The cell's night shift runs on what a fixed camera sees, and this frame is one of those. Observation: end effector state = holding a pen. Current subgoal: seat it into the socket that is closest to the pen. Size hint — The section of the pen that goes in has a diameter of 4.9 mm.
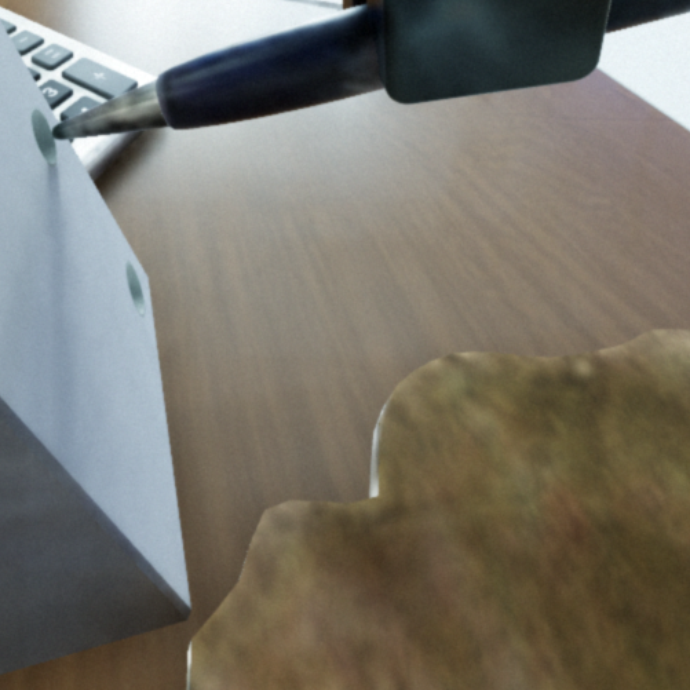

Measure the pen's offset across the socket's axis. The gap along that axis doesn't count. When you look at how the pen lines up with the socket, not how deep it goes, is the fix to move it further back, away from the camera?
No

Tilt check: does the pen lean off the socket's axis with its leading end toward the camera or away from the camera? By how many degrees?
away, 8°

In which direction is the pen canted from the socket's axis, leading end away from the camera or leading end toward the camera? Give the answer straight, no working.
away

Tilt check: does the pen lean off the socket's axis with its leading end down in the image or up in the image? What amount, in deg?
up, 5°

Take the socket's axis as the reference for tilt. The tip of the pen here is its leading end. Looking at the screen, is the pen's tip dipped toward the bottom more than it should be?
No

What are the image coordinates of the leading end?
(52, 133)

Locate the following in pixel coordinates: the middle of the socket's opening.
(44, 136)

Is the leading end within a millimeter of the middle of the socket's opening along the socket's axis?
yes

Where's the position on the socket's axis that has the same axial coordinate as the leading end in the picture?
(46, 135)

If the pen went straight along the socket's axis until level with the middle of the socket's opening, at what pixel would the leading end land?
(50, 134)

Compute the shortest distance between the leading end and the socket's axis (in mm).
2.8 mm
